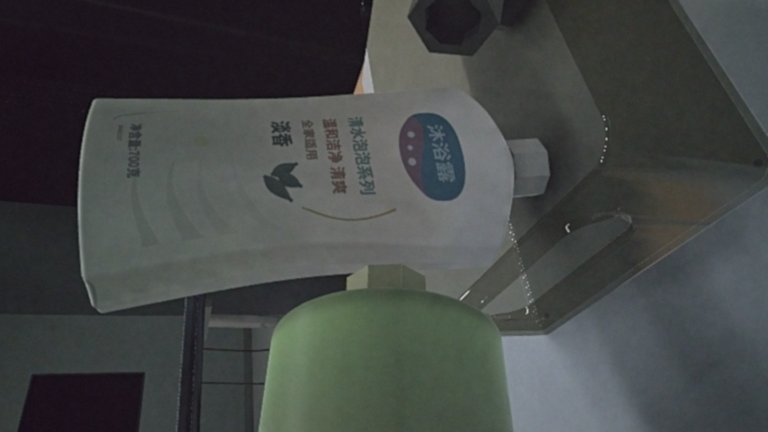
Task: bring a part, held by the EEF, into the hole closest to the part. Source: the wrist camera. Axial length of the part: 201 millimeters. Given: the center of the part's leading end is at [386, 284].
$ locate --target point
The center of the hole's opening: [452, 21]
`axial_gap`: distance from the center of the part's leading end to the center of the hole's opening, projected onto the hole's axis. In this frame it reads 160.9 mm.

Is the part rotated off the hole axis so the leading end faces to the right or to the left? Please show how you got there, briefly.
Leading end at [386, 284]
50 mm back along its center line: [386, 421]
If it were straight, that would be at [353, 418]
The difference has a component of 32.5 px to the right
At about 3.14 px/mm, that's 32.5 / 3.14 = 10.4 mm
Its back end leans asin(10.4 / 50) = 12° that way, so its leading end points to the left
Answer: Left
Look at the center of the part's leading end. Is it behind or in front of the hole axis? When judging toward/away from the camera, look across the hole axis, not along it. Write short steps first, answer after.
Leading end at [386, 284], hole at [452, 21]
Gap along the axis ≈ 160.9 mm
Pushed straight in, it lands at [450, 33]
Its miss has a component of 12.5 px away from the viewer
Scale that way ≈ 1.63 px/mm
Offset = 12.5 / 1.63 = 7.7 mm
Answer: Behind
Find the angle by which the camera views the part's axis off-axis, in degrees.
60°
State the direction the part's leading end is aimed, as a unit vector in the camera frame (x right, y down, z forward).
[0.01, -0.79, 0.61]
